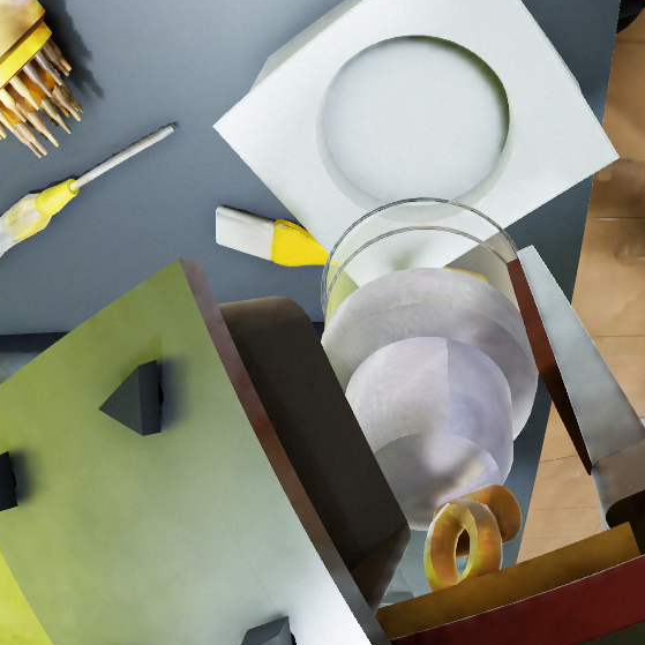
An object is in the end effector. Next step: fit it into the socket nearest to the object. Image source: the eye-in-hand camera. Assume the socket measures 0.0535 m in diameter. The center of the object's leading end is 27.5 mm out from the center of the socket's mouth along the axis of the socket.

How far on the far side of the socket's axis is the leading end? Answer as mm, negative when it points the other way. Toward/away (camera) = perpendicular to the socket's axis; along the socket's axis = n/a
34.0
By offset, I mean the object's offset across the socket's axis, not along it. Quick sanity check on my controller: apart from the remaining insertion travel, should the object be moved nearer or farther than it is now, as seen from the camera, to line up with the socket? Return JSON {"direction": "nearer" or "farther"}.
{"direction": "nearer"}
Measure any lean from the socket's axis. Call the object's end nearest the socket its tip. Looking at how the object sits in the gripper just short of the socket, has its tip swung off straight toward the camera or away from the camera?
Its tip has swung 4.3° away from the camera.
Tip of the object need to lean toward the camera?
Yes
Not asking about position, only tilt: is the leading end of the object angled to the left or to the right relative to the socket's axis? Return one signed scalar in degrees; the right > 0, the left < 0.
-1.0
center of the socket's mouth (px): (415, 133)
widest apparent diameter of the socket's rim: 199 px
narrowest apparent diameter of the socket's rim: 187 px
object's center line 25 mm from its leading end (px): (426, 347)
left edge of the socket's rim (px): (315, 130)
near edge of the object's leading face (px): (430, 195)
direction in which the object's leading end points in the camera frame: [-0.08, -0.53, 0.85]
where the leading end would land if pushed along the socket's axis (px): (425, 246)
